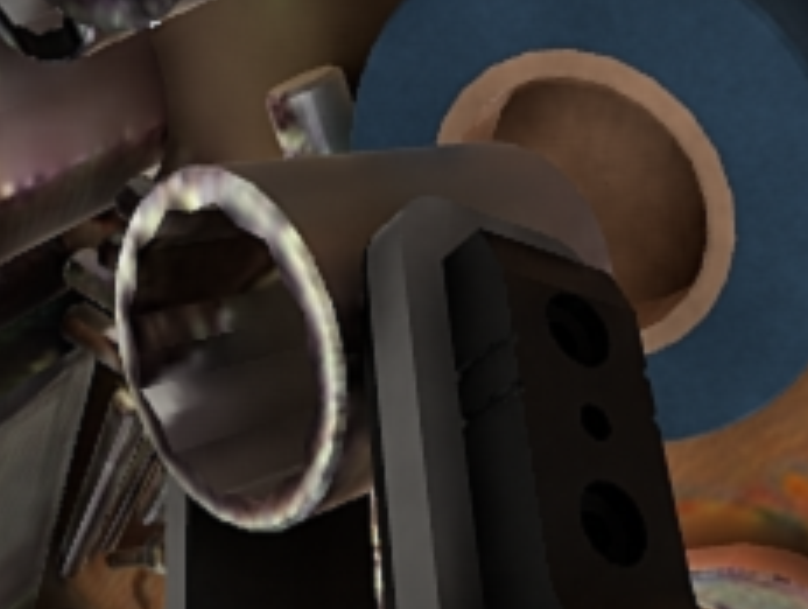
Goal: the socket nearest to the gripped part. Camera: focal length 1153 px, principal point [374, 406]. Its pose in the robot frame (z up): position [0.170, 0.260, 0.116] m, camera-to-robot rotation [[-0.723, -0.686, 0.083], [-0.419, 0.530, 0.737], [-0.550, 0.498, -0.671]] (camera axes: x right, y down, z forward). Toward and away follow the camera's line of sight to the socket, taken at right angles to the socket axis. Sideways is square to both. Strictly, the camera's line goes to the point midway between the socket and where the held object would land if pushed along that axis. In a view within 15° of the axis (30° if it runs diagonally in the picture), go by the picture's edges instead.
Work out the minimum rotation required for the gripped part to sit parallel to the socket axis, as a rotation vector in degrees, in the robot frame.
[-4, -18, 0]
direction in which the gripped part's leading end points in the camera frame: [0.71, -0.23, 0.66]
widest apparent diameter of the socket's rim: 279 px
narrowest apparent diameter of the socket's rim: 237 px
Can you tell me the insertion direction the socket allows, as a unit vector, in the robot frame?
[0.00, 0.00, -1.00]
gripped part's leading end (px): [496, 284]
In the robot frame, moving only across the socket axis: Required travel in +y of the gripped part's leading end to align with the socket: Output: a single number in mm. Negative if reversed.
-1
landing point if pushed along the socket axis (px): [570, 218]
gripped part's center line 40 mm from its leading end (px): [217, 355]
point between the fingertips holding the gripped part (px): [363, 394]
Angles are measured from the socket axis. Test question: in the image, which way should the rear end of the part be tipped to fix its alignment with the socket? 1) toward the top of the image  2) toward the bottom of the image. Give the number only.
2
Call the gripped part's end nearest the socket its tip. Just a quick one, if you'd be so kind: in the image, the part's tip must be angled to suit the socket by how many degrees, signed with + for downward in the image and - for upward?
-18°
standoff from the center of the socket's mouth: 19 mm
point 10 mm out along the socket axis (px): [535, 247]
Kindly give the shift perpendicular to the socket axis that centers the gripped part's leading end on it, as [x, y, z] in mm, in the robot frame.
[0.1, -0.6, 0.0]
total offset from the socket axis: 1 mm
